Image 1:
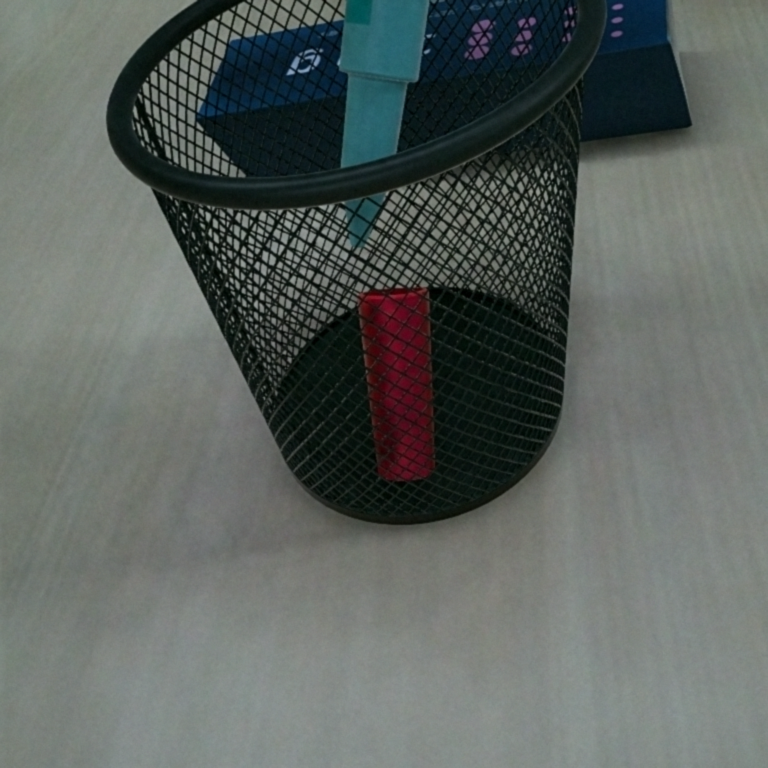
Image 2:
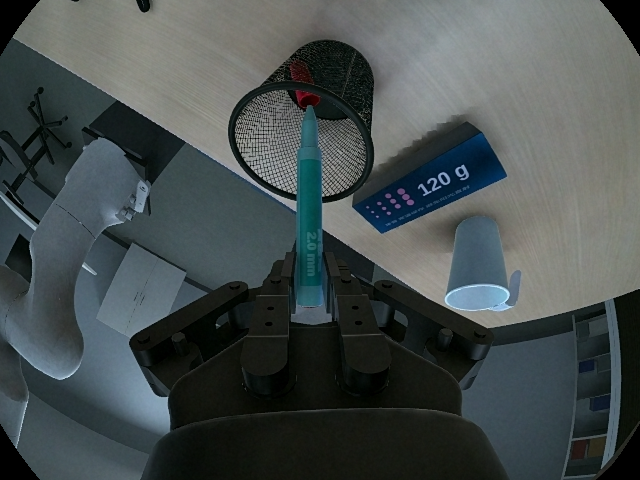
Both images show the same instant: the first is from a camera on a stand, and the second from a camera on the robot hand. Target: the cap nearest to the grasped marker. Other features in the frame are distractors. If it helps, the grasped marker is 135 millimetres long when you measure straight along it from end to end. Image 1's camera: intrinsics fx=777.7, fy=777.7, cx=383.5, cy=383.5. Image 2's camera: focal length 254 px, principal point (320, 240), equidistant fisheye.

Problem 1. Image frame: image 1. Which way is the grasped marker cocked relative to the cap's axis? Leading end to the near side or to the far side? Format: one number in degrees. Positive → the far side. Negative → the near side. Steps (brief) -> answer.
If it were straight, the grasped marker would be seen about 87° from end-on
It's seen about 77° from end-on
Its back end leans 87 - 77 = 10° to the near side, so its leading end points to the far side
Final answer: +10
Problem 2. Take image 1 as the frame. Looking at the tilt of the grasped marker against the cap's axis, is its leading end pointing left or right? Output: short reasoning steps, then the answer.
Leading end at (357, 246)
30 mm back along its center line: (375, 102)
If it were straight, that would be at (344, 102)
The difference has a component of 30.2 px right
At about 4.81 px/mm, that's 30.2 / 4.81 = 6.3 mm
Its back end leans asin(6.3 / 30) = 12° that way, so its leading end points left
Final answer: Left
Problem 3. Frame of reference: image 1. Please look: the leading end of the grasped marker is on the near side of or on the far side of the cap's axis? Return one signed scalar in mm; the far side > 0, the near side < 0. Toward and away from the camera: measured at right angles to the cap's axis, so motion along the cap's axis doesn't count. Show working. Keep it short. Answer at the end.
Image 1: leading end at (357, 246), cap at (392, 291)
Image 2: leading end at (309, 105), cap at (309, 101)
Let g be the gap along the axis, d the offset away from image 1's camera, and s the offset to the right in image 1
s ≈ -7.1 mm
In image 1 it looks 10.4 mm out along the axis: 0.99 g + 0.11 d = 10.4
In image 2 it looks -0.6 mm across the axis (right is positive): 0.83 d - 0.56 s = -0.6
Solving: g = 11.1 mm, d = -5.5 mm
Final answer: -5.5
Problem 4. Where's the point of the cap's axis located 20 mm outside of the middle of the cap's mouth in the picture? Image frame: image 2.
(315, 121)
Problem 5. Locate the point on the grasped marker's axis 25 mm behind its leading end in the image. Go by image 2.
(309, 136)
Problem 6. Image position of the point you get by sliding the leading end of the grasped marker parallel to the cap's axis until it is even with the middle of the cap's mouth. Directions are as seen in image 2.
(306, 94)
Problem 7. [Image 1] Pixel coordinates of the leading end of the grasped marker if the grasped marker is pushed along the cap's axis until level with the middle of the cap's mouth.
(361, 296)
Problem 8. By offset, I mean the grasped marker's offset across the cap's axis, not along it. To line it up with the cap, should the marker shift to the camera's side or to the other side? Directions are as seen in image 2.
the other side
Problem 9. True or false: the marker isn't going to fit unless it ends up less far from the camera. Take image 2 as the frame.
False
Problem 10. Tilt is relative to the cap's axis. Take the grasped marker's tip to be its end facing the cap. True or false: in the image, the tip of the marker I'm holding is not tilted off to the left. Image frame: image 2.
True
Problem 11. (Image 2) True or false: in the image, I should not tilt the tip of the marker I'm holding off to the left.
False
